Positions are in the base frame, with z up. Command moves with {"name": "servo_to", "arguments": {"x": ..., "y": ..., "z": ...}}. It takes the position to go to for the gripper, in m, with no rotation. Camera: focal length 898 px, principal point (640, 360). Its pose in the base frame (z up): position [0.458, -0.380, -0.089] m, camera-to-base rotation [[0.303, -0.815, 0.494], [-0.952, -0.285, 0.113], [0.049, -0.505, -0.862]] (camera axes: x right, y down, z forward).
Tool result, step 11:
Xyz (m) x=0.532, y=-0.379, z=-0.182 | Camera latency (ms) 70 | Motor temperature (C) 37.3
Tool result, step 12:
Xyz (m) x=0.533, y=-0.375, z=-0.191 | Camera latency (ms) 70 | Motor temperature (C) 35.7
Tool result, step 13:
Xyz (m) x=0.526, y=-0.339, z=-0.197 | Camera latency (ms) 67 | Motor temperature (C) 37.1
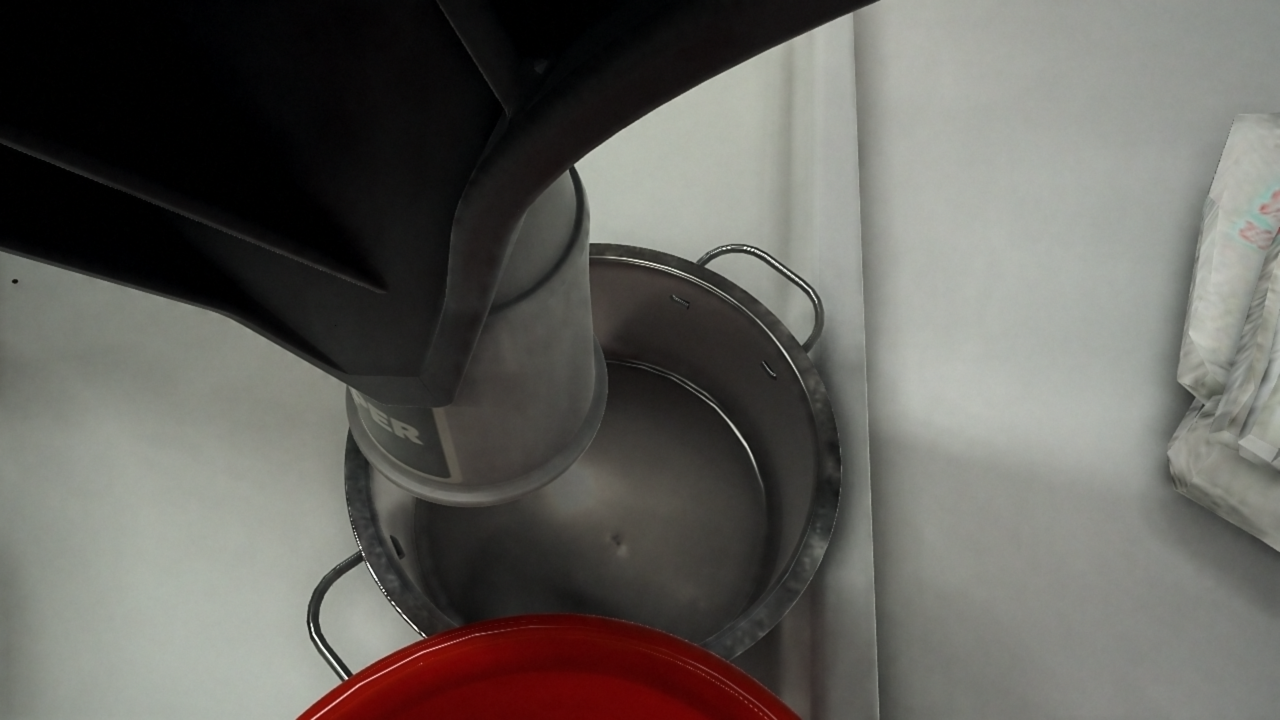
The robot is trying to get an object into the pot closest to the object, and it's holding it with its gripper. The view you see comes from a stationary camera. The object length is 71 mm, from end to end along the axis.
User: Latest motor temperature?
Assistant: 37.1 C
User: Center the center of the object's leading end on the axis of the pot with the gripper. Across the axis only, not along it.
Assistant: {"name": "servo_to", "arguments": {"x": 0.532, "y": -0.359, "z": -0.197}}
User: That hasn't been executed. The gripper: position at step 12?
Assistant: x=0.533, y=-0.375, z=-0.191
